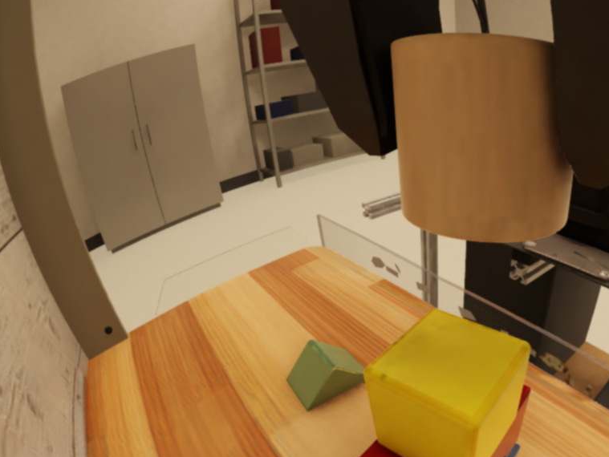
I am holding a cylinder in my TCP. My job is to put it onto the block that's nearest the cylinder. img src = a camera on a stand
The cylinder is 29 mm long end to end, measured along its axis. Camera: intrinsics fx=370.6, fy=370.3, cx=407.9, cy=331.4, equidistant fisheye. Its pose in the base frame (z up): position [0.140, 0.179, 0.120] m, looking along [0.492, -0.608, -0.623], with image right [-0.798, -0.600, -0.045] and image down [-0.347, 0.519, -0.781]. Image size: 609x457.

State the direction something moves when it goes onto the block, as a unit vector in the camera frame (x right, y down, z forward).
[0.04, 0.78, 0.62]
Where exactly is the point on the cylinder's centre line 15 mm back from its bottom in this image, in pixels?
(486, 125)
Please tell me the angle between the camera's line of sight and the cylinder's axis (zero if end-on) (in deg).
71
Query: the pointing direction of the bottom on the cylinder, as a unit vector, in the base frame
[-0.01, 0.00, -1.00]
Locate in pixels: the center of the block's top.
(451, 354)
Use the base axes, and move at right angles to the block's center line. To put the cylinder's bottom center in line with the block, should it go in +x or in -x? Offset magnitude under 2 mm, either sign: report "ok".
+x
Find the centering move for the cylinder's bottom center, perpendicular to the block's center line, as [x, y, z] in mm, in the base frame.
[4.0, 3.3, 0.0]
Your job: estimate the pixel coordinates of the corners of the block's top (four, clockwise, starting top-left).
(360, 368), (432, 304), (533, 341), (477, 425)
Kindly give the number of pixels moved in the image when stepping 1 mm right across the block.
4.5
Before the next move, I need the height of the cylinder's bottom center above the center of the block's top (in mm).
33.5
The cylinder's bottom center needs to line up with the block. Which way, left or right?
Left
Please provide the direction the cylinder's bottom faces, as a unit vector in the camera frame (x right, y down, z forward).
[0.05, 0.78, 0.62]
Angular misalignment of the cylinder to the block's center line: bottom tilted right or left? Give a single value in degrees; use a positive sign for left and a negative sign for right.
0
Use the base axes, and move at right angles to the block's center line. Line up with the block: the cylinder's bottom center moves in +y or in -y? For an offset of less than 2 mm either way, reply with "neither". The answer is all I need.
+y
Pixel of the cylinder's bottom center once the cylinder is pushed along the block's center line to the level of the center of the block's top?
(474, 353)
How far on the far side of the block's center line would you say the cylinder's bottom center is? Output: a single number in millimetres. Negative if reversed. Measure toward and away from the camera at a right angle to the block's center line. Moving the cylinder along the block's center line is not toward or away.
1.0
